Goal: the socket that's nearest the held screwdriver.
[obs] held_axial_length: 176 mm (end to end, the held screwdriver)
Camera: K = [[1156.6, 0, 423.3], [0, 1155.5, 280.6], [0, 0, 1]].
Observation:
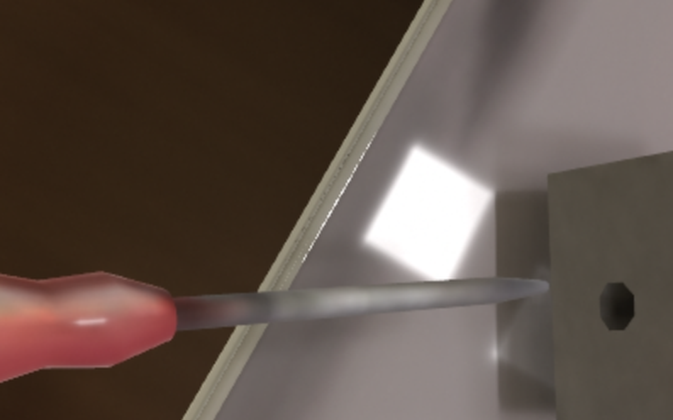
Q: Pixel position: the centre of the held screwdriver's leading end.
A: [545, 286]
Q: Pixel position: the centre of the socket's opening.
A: [615, 306]
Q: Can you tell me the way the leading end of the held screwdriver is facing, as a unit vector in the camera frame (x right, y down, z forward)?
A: [0.77, -0.05, 0.63]
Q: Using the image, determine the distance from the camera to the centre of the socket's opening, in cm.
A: 28.8 cm
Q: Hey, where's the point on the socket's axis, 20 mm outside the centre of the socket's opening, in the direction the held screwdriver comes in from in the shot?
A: [557, 307]
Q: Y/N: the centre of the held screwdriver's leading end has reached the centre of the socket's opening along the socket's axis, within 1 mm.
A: No
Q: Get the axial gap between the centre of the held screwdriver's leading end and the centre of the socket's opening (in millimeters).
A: 25.0 mm
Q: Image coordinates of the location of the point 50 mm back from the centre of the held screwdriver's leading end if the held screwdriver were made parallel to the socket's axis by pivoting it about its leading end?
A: [369, 286]
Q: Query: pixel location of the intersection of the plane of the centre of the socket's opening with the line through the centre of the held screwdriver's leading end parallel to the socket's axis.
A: [619, 286]
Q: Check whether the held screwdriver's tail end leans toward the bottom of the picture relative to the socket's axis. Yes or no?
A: Yes
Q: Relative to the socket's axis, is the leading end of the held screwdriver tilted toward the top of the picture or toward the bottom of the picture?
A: Up
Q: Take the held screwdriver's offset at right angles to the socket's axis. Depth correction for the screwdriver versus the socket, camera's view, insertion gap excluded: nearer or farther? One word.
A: farther
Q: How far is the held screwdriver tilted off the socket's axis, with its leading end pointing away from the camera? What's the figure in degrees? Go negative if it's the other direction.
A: 1
